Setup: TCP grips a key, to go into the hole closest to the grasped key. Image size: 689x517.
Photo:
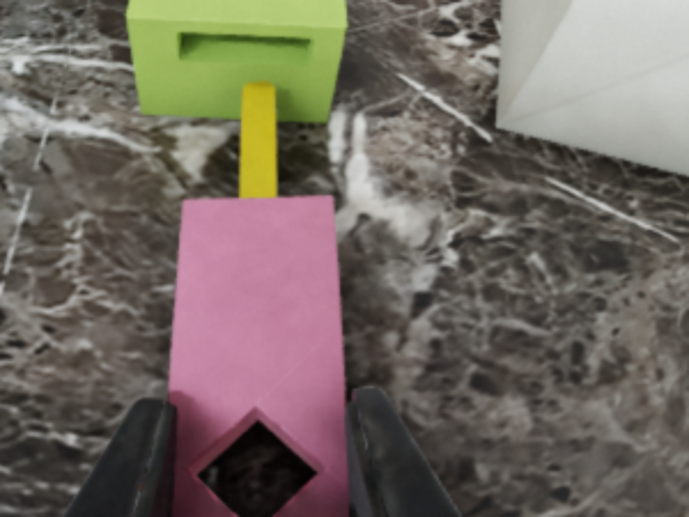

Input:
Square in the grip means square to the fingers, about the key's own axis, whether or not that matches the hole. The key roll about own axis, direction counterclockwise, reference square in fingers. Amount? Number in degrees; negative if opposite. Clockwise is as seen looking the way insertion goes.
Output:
2
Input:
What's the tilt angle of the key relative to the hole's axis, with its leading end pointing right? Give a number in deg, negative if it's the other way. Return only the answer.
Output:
-1
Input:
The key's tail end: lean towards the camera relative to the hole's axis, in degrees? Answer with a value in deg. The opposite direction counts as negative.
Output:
3
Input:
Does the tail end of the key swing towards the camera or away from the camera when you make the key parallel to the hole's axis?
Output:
away
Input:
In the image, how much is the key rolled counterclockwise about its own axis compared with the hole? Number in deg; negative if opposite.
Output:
5
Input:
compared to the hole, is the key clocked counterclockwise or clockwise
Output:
counterclockwise
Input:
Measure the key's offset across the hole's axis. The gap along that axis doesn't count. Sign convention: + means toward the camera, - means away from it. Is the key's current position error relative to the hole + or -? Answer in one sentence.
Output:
The error is -.
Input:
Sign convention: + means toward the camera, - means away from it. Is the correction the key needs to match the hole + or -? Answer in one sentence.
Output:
The correction is +.
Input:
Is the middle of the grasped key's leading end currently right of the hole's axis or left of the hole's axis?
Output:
right
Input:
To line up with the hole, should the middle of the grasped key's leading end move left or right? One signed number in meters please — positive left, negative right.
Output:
0.0034
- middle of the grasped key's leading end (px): (259, 88)
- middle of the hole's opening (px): (245, 49)
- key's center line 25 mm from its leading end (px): (258, 182)
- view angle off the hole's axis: 47°
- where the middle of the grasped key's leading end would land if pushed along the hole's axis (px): (259, 76)
